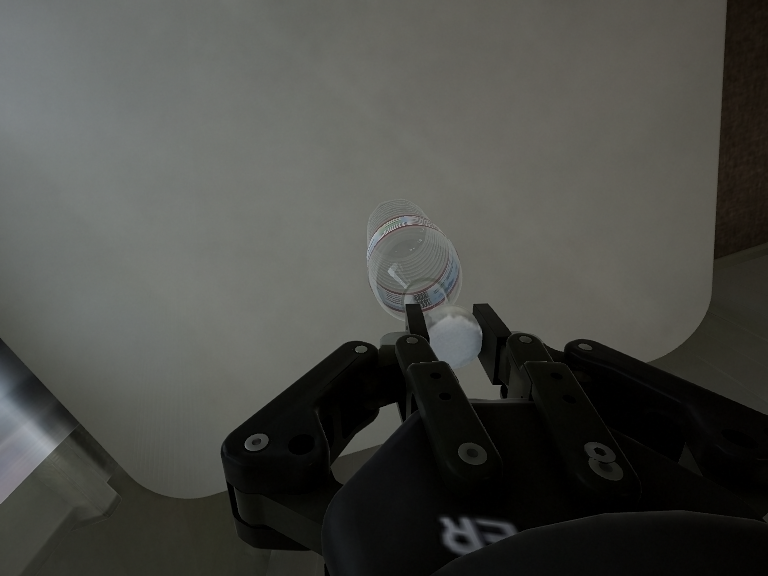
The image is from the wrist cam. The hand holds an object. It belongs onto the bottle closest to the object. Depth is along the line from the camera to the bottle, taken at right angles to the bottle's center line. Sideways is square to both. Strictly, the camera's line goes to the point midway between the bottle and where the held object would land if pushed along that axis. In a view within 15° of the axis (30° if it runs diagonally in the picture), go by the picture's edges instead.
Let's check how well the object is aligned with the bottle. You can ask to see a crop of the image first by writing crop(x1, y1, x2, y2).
crop(370, 260, 490, 380)
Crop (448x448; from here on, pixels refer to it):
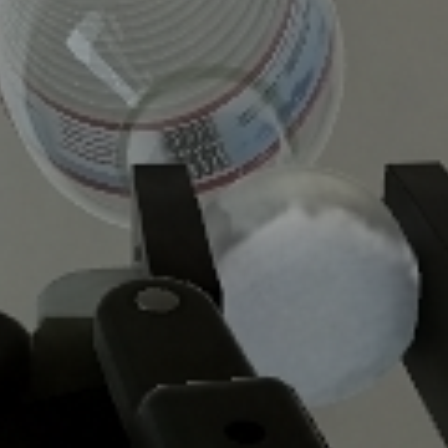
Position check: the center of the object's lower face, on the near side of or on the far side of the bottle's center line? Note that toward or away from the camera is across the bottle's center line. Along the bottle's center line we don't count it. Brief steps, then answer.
Leading end at (291, 268), bottle at (218, 182)
Gap along the axis ≈ 24.0 mm
Pushed straight on, it lands at (252, 183)
Its miss has a component of 14.1 px to the far side
Scale that way ≈ 6.14 px/mm
Offset = 14.1 / 6.14 = 2.3 mm
Answer: Far side
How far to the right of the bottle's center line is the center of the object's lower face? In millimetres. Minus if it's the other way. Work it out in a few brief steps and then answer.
Leading end at (291, 268), bottle at (218, 182)
Gap along the axis ≈ 24.0 mm
Pushed straight on, it lands at (252, 183)
Its miss has a component of 30.5 px right
Scale that way ≈ 7.01 px/mm
Offset = 30.5 / 7.01 = 4.4 mm
Answer: 4.4
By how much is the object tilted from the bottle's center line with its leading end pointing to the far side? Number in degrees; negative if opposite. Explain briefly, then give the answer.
If it were straight, the object would be seen about 33° from end-on
It's seen about 27° from end-on
Its tail end leans 33 - 27 = 6° to the near side, so its leading end points to the far side
Answer: 6
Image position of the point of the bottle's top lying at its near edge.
(190, 116)
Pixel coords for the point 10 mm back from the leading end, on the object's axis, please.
(307, 303)
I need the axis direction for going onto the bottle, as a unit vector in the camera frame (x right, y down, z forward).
[-0.06, -0.39, 0.92]
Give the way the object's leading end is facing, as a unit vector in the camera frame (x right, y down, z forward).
[-0.01, -0.30, 0.95]
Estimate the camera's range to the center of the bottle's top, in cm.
18.6 cm
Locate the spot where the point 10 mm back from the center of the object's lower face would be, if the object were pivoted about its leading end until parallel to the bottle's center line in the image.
(310, 311)
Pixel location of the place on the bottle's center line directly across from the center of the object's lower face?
(252, 267)
